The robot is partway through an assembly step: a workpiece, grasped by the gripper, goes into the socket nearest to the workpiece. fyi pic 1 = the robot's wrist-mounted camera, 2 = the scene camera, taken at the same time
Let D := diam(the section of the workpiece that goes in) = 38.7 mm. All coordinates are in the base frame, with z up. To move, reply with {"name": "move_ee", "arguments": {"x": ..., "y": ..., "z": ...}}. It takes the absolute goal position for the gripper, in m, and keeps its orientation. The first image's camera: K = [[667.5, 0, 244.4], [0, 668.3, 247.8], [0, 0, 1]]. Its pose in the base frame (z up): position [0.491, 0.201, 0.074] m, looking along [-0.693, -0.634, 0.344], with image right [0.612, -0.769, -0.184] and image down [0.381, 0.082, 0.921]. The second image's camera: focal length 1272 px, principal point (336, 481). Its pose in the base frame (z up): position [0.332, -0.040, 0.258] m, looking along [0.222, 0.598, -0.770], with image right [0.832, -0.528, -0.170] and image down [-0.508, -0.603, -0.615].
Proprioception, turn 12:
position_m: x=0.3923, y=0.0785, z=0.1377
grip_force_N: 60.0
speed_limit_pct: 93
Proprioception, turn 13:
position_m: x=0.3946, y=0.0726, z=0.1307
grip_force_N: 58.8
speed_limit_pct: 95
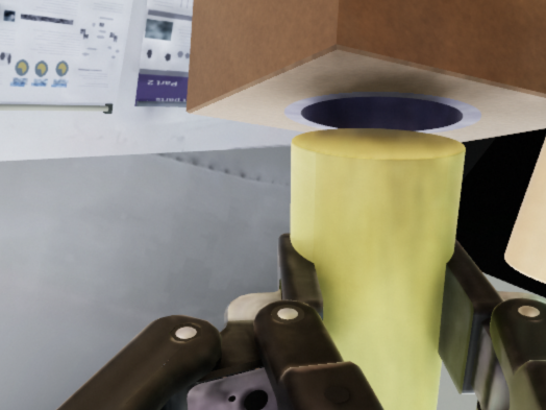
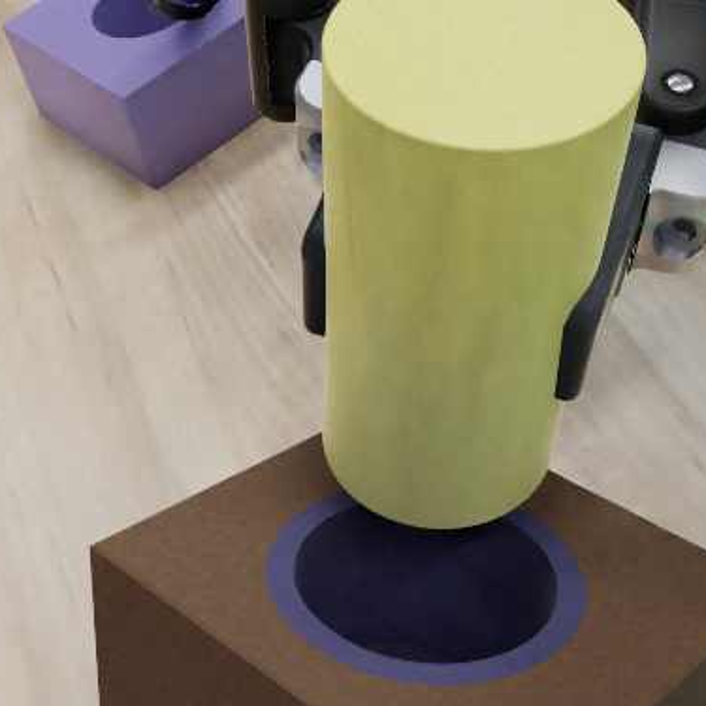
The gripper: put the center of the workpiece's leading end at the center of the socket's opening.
{"name": "move_ee", "arguments": {"x": 0.3781, "y": 0.0527, "z": 0.1283}}

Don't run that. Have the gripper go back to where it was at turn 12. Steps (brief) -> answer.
Now at x=0.3946, y=0.0726, z=0.1307
Move by x=-0.0023, y=0.0059, z=0.0070
x: 0.3946 - 0.0023 = 0.3923
y: 0.0726 + 0.0059 = 0.0785
z: 0.1307 + 0.0070 = 0.1377
=> {"name": "move_ee", "arguments": {"x": 0.3923, "y": 0.0785, "z": 0.1377}}
